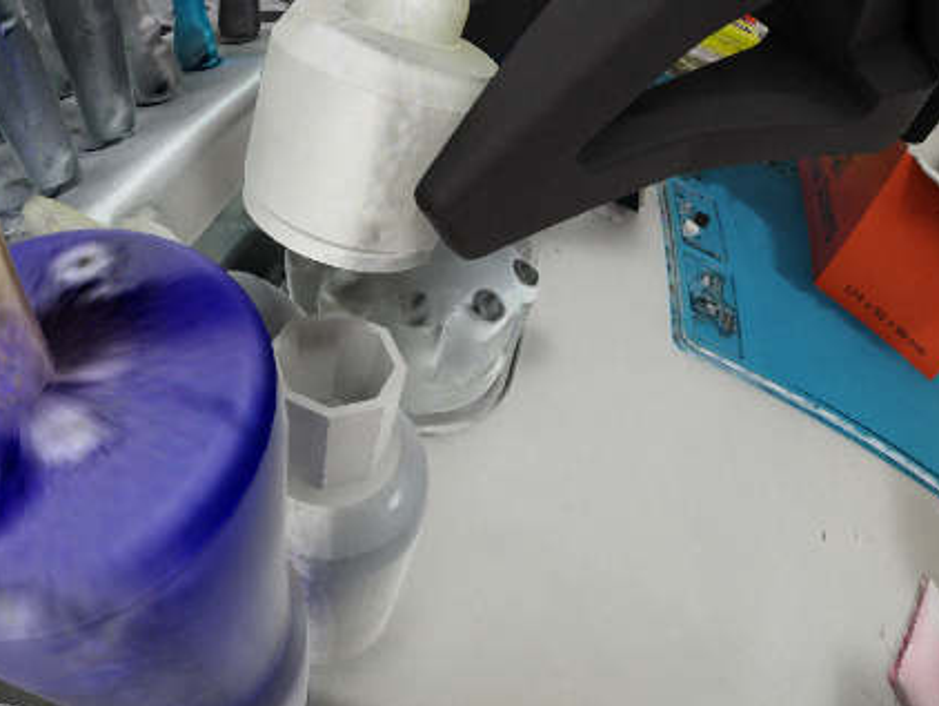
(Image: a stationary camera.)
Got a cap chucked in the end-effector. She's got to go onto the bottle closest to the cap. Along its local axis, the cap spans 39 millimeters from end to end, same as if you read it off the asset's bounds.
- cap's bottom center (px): (343, 208)
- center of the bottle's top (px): (336, 360)
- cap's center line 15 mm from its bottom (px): (383, 89)
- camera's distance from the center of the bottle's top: 8.0 cm
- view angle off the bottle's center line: 40.4°
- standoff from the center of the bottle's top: 19.3 mm
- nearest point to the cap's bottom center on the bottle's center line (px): (347, 242)
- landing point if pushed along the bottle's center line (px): (333, 325)
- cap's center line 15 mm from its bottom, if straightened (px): (351, 88)
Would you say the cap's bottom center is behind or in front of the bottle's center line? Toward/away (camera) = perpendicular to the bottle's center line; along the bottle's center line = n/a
behind
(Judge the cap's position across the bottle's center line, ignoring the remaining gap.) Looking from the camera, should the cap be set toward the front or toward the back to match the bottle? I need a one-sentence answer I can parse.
It should be set toward the front.
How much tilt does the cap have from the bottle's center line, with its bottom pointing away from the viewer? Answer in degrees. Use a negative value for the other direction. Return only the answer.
-4.6
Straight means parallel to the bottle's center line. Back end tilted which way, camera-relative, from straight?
Away from the camera.
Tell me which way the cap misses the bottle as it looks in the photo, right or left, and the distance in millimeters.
Left, 0.8 millimeters
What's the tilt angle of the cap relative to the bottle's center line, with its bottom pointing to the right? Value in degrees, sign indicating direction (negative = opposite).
-11.6
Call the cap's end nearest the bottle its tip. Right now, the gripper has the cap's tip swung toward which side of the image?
Left
